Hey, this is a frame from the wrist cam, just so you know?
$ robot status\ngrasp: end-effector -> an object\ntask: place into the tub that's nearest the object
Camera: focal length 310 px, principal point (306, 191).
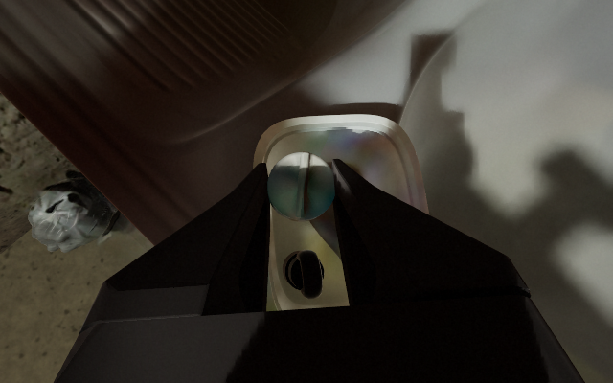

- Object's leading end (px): (300, 188)
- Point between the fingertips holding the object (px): (299, 173)
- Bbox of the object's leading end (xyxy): [266, 156, 332, 221]
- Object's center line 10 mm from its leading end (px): (302, 185)
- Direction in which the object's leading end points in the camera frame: [-0.10, 0.10, 0.99]
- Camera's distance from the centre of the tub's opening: 15.8 cm
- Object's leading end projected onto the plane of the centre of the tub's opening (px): (293, 199)
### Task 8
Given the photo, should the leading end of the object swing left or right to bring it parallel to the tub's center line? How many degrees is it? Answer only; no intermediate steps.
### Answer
Left, 2°
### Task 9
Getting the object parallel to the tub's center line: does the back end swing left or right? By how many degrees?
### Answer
Right, 2°
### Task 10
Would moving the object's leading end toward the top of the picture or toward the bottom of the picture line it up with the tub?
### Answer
Down
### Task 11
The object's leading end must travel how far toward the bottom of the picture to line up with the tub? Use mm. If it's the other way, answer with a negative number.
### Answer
10.8
